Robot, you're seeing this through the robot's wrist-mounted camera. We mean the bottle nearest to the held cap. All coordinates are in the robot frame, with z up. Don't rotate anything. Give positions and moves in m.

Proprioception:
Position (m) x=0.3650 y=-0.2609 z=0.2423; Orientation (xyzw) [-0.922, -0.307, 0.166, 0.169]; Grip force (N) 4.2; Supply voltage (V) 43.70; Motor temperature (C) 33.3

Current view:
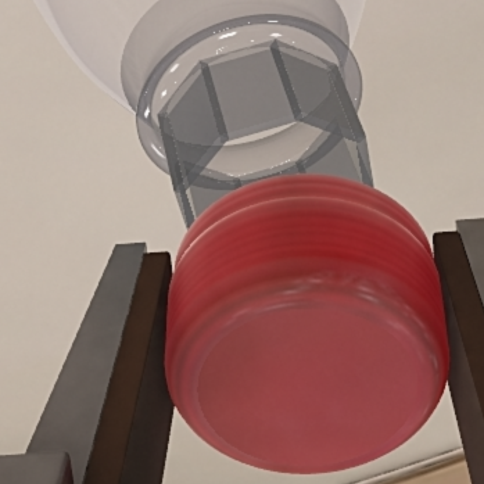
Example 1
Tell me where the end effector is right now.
x=0.3650 y=-0.2609 z=0.2423

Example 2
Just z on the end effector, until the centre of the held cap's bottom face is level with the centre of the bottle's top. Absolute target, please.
x=0.3650 y=-0.2609 z=0.2302

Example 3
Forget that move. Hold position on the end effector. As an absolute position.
x=0.3650 y=-0.2609 z=0.2423
